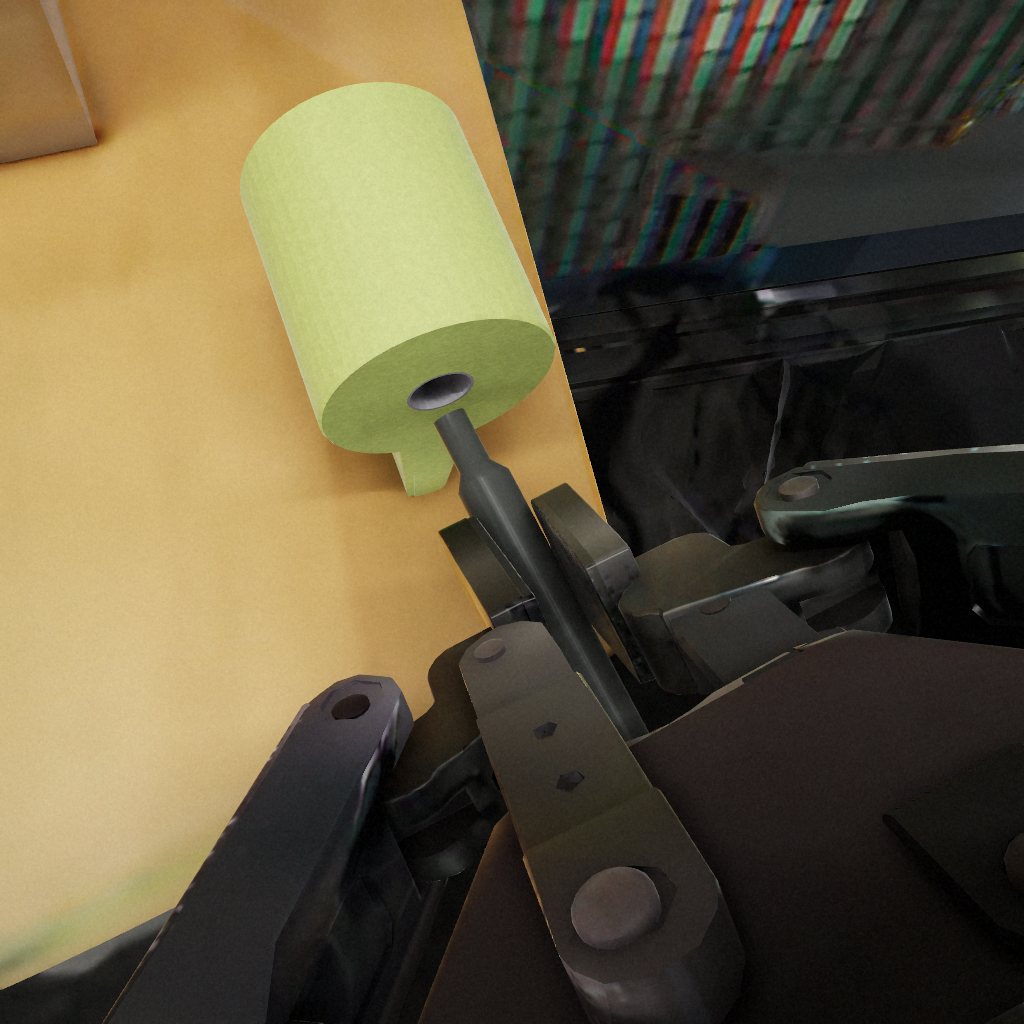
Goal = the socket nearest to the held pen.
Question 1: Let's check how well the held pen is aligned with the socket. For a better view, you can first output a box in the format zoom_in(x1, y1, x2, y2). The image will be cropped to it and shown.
zoom_in(330, 320, 590, 580)
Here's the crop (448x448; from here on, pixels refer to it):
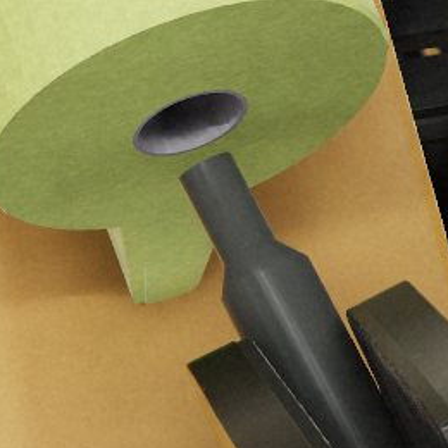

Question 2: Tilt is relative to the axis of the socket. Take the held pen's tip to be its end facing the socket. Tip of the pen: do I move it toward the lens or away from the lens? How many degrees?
Away from the lens, 12°

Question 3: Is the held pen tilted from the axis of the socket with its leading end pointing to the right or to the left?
left

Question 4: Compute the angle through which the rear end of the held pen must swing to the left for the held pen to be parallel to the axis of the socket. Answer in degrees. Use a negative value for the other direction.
6

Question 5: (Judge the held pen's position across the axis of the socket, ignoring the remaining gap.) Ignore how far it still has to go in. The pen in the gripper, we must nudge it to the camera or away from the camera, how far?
Away from the camera, 1 mm.

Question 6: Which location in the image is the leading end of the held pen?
(204, 166)

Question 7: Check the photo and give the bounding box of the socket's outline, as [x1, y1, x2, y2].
[137, 92, 243, 153]

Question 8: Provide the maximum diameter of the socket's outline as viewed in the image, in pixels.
112 px

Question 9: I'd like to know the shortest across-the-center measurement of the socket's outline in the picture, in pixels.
49 px

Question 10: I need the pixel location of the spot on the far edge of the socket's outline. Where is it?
(199, 146)

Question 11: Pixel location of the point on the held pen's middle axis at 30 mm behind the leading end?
(343, 430)

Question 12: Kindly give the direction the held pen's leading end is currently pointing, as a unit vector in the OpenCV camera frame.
[-0.46, -0.88, 0.10]

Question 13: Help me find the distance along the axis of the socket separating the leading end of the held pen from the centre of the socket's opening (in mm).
5 mm

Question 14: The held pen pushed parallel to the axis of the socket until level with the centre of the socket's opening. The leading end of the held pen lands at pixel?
(187, 122)
